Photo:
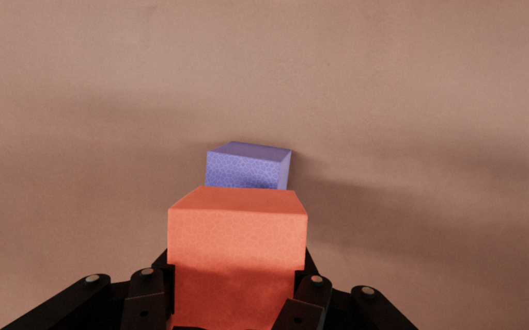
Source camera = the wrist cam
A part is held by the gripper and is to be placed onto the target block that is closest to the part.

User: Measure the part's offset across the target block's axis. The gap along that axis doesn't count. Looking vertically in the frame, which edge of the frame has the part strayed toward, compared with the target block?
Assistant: The bottom edge
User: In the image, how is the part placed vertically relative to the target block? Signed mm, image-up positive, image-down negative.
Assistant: -13 mm
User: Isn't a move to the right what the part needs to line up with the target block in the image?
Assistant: No
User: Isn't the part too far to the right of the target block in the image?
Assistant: Yes
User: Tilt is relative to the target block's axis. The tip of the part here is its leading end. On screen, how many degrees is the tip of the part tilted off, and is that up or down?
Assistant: 7°, down
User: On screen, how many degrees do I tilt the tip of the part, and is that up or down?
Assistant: 7°, up
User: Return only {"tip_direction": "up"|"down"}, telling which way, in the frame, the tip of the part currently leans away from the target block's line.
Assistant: {"tip_direction": "down"}
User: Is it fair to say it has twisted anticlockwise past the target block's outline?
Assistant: Yes
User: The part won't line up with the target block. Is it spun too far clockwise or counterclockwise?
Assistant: It's spun 5° too far counterclockwise.
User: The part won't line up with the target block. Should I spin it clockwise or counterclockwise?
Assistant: Spin it 5° clockwise.
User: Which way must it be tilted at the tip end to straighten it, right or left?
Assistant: right
